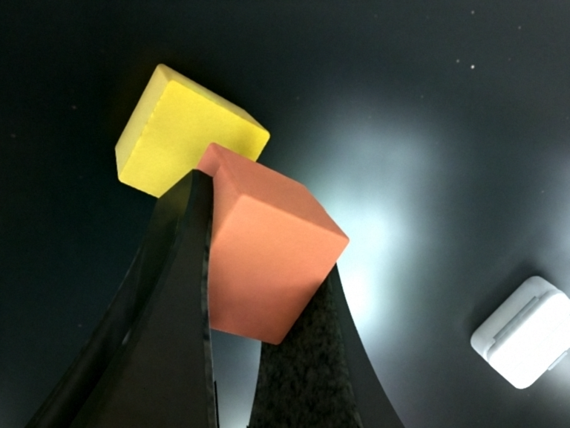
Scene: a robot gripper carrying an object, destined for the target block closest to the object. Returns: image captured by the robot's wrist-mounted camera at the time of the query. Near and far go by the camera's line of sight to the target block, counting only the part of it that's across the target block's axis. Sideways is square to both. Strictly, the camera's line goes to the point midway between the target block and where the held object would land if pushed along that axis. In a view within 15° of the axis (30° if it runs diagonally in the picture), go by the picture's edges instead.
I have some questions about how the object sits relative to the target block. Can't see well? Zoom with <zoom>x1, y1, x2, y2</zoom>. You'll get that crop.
<zoom>20, 10, 370, 360</zoom>
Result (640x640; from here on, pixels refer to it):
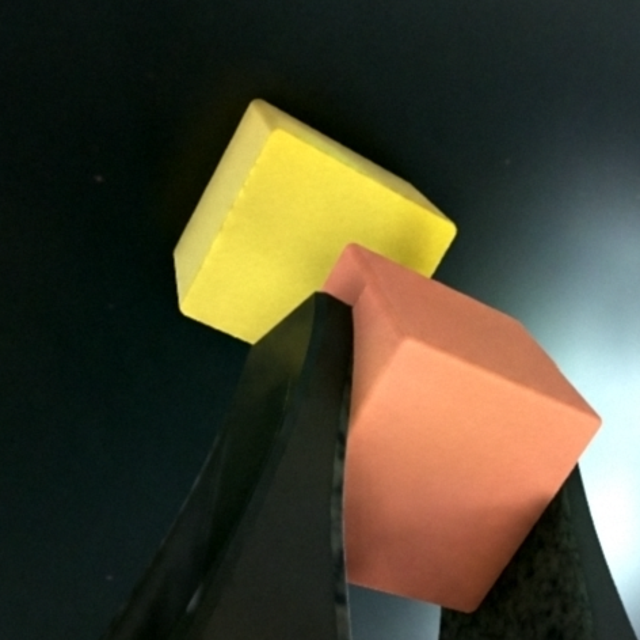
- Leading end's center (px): [384, 374]
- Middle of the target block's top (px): [322, 268]
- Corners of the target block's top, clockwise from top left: [274, 122], [461, 226], [364, 394], [174, 312]
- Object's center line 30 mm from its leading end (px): [443, 481]
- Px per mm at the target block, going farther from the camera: 5.7
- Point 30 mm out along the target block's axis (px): [358, 332]
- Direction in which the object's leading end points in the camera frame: [-0.35, -0.47, 0.81]
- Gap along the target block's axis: 17.4 mm
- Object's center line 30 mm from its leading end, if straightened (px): [434, 465]
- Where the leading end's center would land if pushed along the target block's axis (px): [362, 334]
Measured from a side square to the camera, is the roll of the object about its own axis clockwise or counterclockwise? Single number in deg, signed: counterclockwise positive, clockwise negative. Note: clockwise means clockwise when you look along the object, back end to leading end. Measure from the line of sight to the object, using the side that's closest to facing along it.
35
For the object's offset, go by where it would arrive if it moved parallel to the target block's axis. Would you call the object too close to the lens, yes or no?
No
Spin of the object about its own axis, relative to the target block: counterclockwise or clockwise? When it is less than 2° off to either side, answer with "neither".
neither
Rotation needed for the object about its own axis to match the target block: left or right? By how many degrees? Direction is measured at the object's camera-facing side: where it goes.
Right, 1°
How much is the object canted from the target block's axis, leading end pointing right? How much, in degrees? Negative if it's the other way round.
0
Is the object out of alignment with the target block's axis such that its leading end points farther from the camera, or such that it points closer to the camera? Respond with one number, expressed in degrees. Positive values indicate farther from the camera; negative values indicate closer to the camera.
-6
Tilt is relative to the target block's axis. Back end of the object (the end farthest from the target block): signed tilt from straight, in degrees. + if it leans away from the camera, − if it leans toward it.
6°
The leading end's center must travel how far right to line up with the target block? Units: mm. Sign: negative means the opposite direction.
-0.4
